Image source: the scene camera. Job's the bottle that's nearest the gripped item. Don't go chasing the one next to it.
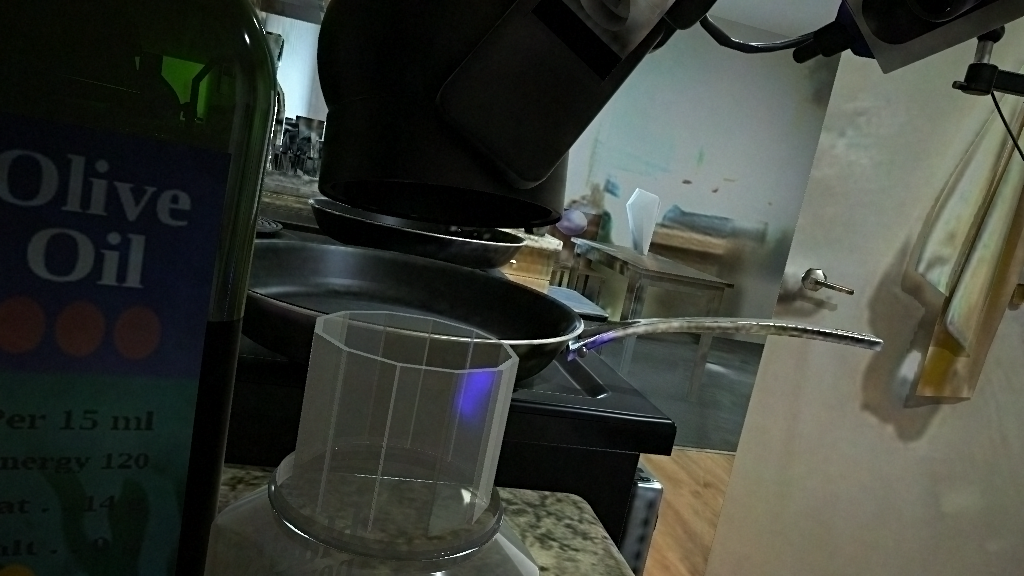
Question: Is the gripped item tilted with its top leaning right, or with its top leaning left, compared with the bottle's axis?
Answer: Left
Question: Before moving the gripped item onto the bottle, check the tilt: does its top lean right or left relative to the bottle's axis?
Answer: Left
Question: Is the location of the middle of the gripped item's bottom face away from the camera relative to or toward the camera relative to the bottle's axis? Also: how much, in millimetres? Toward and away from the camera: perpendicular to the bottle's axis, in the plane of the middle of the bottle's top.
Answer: 0.3 mm toward
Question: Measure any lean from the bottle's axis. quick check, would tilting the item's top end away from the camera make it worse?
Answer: yes
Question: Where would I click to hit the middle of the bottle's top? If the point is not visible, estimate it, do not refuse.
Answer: [418, 338]
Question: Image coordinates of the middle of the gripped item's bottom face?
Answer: [442, 208]
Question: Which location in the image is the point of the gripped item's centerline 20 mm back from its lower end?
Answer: [453, 107]
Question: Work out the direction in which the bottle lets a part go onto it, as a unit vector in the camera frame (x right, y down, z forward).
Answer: [-0.20, 0.97, 0.16]
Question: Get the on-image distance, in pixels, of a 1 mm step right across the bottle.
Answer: 5.0
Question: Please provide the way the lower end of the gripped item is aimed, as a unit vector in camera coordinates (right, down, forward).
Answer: [-0.10, 0.99, -0.06]
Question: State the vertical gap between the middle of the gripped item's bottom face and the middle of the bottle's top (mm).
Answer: 26.6
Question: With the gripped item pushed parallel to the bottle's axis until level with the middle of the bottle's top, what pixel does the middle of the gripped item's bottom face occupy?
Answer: [418, 338]
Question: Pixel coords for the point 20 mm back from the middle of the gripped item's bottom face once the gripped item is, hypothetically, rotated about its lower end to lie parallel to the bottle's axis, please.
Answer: [461, 104]
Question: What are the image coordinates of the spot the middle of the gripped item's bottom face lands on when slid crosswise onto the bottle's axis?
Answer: [441, 207]
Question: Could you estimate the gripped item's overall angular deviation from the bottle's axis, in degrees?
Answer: 14
